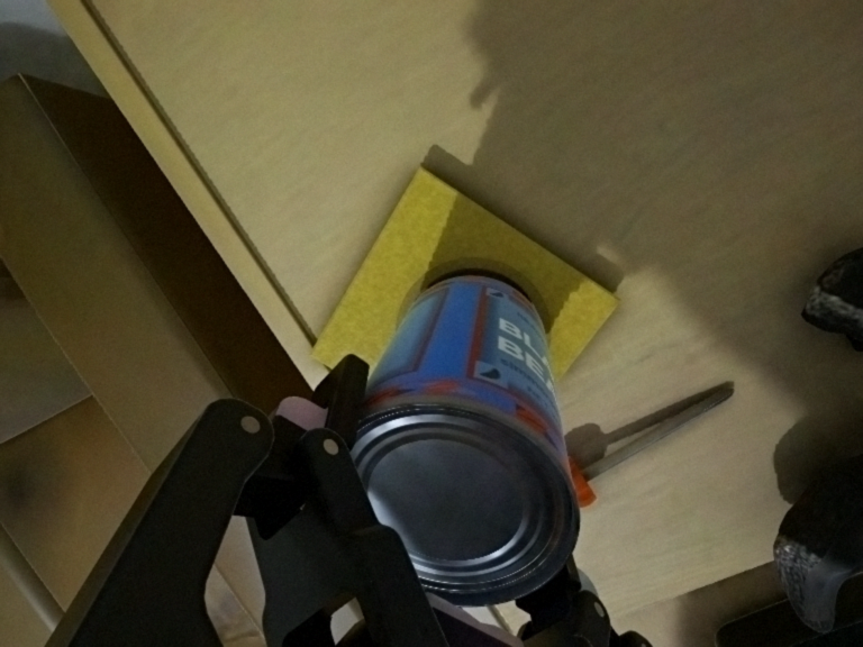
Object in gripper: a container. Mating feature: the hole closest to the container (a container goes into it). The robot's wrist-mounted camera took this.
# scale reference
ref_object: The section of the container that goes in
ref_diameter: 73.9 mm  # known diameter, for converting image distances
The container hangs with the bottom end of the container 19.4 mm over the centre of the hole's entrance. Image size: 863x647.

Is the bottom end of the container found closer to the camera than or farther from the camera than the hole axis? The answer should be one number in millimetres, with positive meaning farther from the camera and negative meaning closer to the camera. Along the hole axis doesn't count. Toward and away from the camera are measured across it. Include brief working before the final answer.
Leading end at (472,344), hole at (472,335)
Gap along the axis ≈ 19.4 mm
Pushed straight in, it lands at (471,334)
Its miss has a component of 0.7 px closer to the camera
Scale that way ≈ 1.73 px/mm
Offset = 0.7 / 1.73 = 0.4 mm
=> -0.4
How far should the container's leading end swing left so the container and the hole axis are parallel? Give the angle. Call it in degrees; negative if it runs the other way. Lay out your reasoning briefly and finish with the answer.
Leading end at (472,344)
50 mm back along its center line: (462,396)
If it were straight, that would be at (472,379)
The difference has a component of 10.6 px left
At about 2.46 px/mm, that's 10.6 / 2.46 = 4.3 mm
Its rear end leans asin(4.3 / 50) = 5° that way, so its leading end points right
=> 5
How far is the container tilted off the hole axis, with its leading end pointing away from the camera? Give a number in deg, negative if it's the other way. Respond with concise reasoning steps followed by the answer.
If it were straight, the container would be seen about 17° from end-on
It's seen about 26° from end-on
Its rear end leans 26 - 17 = 9° farther from the camera, so its leading end points closer to the camera
=> -9
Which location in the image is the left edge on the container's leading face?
(402,343)
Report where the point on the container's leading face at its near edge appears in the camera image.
(469,275)
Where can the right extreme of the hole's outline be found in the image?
(540,333)
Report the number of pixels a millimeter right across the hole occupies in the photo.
1.8
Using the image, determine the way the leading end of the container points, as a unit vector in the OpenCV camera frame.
[0.16, -0.38, 0.91]
